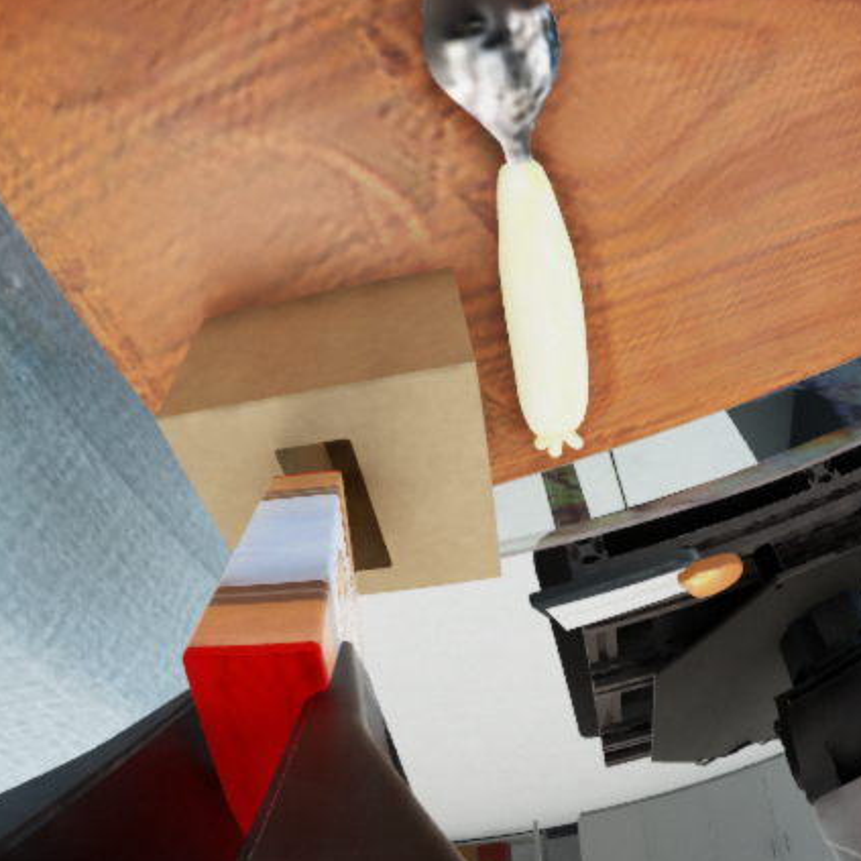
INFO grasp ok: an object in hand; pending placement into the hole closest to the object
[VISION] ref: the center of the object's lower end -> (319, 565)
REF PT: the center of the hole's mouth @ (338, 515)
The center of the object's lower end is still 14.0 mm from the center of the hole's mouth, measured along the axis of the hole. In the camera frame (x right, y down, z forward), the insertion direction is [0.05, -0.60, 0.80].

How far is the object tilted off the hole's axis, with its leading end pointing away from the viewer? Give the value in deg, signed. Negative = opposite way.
28

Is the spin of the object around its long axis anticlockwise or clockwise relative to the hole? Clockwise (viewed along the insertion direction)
clockwise

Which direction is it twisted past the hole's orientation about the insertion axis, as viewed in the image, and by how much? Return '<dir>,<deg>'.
clockwise,7

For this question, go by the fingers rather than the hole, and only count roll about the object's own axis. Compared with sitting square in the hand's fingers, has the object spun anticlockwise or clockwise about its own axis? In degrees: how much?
9° clockwise

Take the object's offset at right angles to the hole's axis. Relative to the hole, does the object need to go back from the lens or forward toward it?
Forward toward the lens, 3.5 mm.

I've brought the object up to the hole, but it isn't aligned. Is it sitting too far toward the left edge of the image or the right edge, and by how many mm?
The left edge, 3.7 mm

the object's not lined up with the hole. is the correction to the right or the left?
to the right

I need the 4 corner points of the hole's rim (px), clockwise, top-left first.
(273, 449), (349, 437), (393, 567), (330, 574)

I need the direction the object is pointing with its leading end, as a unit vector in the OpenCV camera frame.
[0.02, -0.15, 0.99]

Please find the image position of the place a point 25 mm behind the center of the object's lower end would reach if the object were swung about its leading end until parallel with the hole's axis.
(310, 655)

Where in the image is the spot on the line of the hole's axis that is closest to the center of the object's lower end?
(335, 558)
